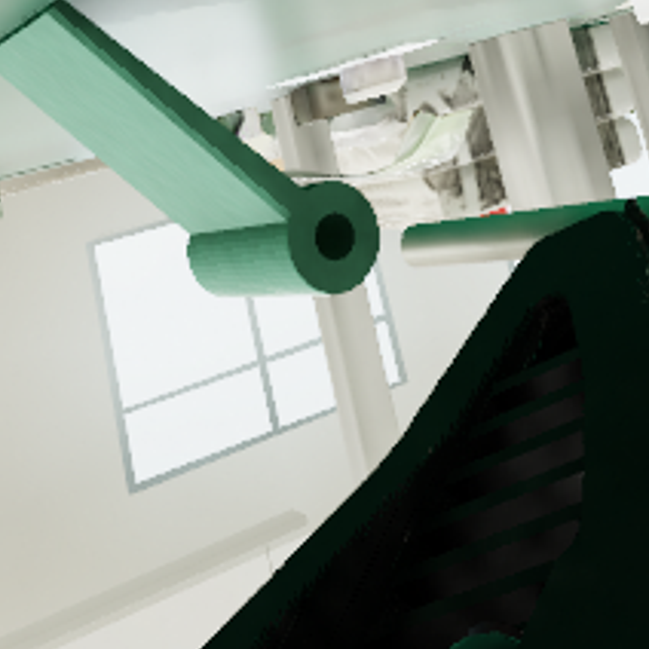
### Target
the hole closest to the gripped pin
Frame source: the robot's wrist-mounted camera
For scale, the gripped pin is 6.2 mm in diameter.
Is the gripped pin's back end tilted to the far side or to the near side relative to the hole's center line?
Far side
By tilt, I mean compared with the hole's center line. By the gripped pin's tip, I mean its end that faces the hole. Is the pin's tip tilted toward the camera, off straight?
Yes.
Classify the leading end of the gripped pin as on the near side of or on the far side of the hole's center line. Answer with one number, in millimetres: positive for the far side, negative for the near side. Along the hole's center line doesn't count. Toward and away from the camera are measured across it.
+8
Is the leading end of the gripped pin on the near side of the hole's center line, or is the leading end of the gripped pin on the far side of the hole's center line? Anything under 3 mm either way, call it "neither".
Far side
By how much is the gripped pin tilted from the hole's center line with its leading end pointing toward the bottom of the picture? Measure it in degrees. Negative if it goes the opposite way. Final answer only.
+1
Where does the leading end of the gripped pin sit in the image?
(413, 246)
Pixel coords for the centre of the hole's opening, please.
(335, 236)
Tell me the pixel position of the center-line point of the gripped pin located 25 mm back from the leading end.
(534, 233)
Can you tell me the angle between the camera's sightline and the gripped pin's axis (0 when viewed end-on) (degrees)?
41°
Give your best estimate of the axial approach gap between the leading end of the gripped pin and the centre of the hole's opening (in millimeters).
9 mm
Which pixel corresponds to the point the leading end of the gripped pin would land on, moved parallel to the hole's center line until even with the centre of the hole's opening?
(381, 249)
